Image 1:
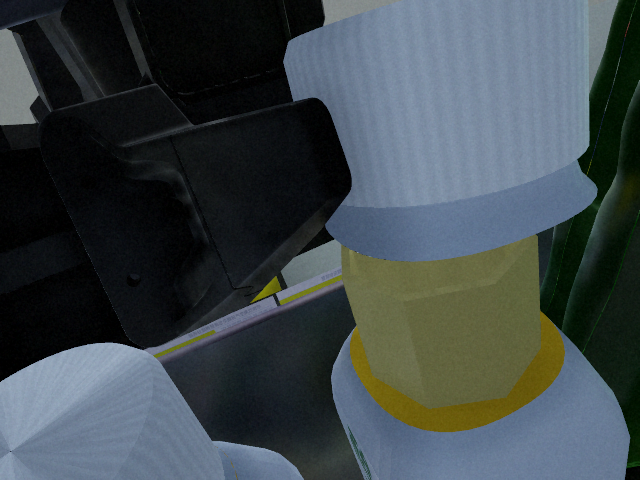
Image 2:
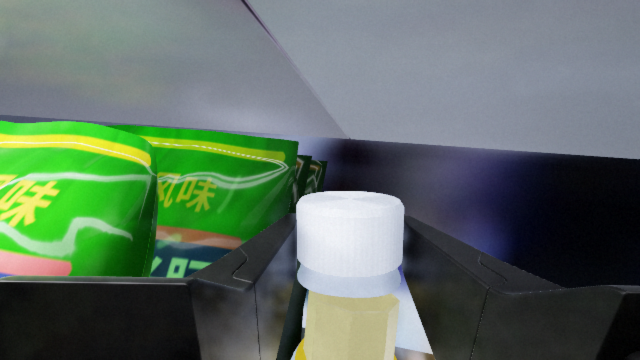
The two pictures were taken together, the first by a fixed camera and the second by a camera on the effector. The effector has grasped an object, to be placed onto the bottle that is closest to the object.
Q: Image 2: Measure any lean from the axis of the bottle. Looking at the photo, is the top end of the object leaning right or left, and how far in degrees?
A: Left, 4.4°
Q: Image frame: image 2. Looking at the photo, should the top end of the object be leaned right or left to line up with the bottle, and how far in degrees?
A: Right, 4.4°
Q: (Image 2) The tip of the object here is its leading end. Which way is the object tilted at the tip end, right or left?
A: Right
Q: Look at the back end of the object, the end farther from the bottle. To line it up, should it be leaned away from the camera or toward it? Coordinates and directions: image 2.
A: Away
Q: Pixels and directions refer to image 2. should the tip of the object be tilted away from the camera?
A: no
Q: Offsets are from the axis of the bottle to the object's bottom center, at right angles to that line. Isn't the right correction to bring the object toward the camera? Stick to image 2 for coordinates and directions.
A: Yes
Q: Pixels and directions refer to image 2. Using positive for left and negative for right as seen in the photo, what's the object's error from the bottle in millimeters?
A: +2.5 mm
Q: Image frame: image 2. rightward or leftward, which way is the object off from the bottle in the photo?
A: leftward
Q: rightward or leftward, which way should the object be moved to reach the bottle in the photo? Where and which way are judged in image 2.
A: rightward
